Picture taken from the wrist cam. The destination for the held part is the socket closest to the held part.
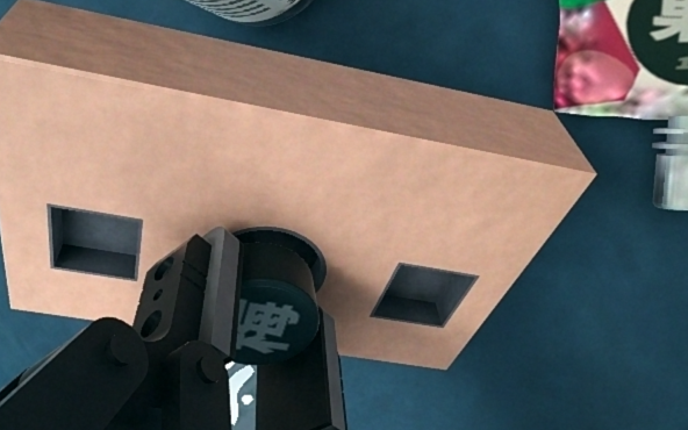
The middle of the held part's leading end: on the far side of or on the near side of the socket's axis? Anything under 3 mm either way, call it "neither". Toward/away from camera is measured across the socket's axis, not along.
neither
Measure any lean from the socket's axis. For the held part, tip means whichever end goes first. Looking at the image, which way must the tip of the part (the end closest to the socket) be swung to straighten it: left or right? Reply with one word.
right
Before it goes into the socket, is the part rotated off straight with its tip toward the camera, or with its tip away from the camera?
It's rotated with its tip away from the camera.
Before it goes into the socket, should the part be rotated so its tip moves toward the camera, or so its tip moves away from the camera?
It should be rotated so its tip moves toward the camera.
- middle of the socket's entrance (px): (265, 272)
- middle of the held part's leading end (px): (256, 286)
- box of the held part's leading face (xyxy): [199, 241, 312, 325]
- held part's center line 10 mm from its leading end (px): (258, 313)
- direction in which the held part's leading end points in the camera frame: [-0.05, -0.61, 0.79]
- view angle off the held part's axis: 42°
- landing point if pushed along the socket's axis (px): (257, 271)
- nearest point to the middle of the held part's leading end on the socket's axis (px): (265, 286)
